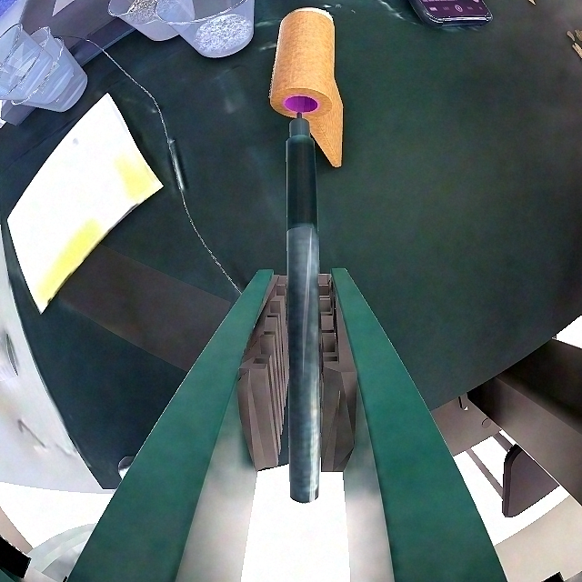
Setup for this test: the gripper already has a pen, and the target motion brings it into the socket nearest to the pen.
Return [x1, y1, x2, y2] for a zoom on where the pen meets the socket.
[200, 70, 360, 230]
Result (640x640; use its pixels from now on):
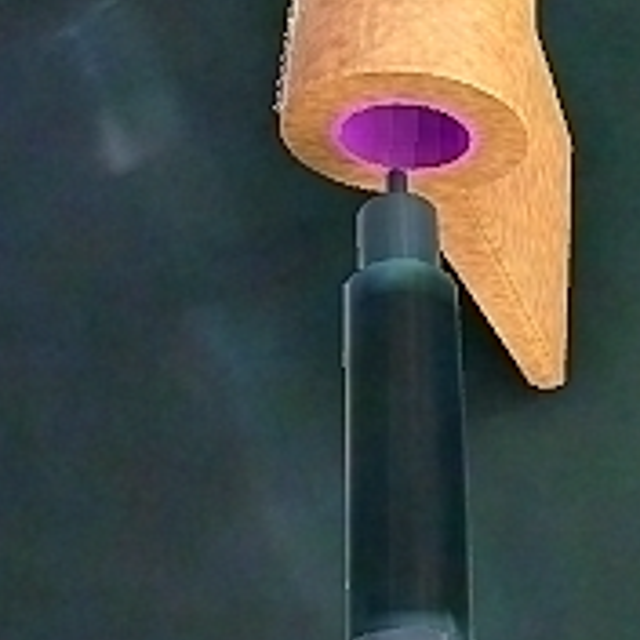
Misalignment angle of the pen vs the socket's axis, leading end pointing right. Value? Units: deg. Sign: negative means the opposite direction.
-4.5
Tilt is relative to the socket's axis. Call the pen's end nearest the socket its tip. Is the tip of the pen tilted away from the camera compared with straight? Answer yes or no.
yes
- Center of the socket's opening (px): (405, 137)
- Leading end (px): (396, 170)
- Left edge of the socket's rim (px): (338, 133)
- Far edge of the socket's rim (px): (402, 169)
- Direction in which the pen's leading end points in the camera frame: [-0.01, -0.99, 0.12]
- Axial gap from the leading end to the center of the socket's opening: 3.6 mm
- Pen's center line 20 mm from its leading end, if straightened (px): (380, 374)
